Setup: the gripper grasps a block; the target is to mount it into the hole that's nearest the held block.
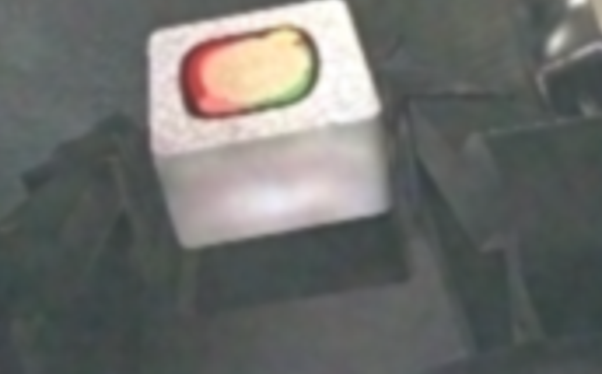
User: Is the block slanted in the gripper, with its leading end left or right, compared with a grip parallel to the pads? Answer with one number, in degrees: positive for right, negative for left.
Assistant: 0

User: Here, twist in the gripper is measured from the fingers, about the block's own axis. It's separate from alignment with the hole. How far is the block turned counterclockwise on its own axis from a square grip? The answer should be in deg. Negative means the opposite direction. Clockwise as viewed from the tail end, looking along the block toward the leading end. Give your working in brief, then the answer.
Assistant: Across its leading end, its midline runs from [174, 180] to [375, 142]
Square in the fingers, that would run from [174, 177] to [376, 146]
So it's rolled about 3° counterclockwise
Final answer: 3

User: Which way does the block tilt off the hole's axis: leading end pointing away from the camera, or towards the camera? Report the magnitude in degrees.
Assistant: 14° away

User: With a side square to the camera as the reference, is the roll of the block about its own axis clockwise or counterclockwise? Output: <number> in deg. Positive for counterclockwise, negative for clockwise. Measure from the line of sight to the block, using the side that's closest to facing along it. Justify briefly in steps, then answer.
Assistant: Across its leading end, its midline runs from [174, 180] to [375, 142]
Square to the camera, that would run from [175, 182] to [374, 141]
So it's rolled about 2° clockwise
Final answer: -2
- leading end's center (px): [274, 161]
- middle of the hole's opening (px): [291, 235]
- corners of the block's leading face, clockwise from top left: [173, 119], [357, 84], [395, 212], [177, 253]
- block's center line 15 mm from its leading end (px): [261, 98]
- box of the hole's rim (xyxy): [174, 166, 419, 319]
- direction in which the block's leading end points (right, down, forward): [0.16, 0.81, 0.57]
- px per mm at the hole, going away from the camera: 2.7
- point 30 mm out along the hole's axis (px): [264, 92]
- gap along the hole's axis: 15.6 mm
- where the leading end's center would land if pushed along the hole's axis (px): [288, 233]
